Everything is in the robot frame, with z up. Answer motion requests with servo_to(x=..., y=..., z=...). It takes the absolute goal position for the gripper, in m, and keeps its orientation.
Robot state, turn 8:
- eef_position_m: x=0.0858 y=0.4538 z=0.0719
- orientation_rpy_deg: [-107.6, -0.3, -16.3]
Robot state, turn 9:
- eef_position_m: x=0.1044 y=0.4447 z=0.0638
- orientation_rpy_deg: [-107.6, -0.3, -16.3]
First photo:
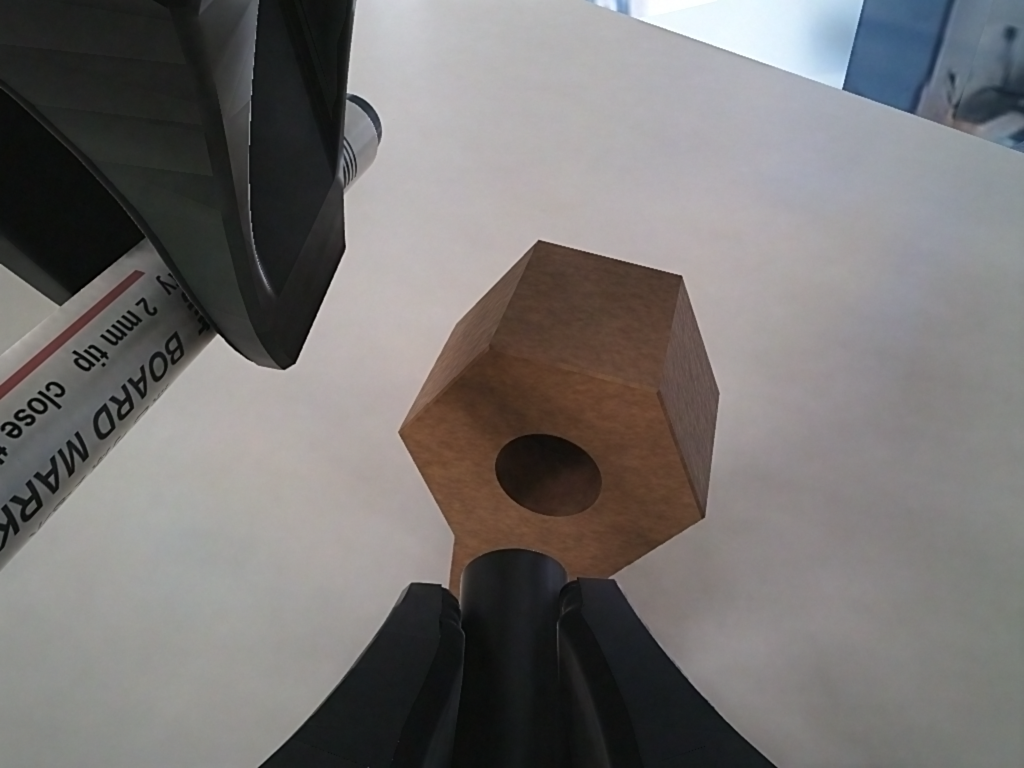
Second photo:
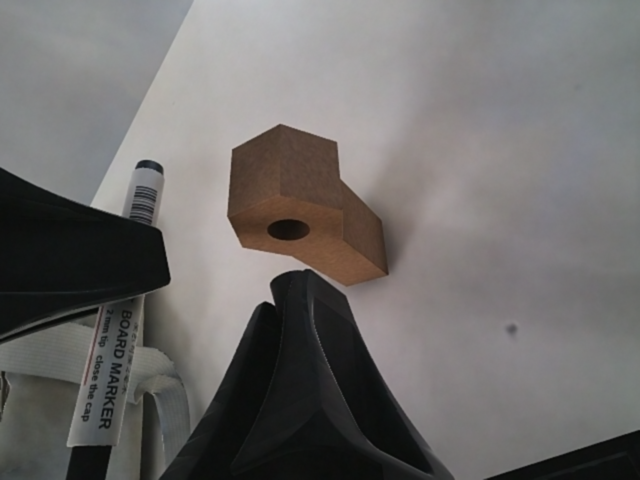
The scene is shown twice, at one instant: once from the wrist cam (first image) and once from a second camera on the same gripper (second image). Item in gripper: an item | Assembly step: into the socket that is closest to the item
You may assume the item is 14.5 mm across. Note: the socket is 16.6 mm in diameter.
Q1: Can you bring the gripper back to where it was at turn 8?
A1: servo_to(x=0.0858, y=0.4538, z=0.0719)

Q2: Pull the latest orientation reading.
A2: [-107.6, -0.3, -16.3]
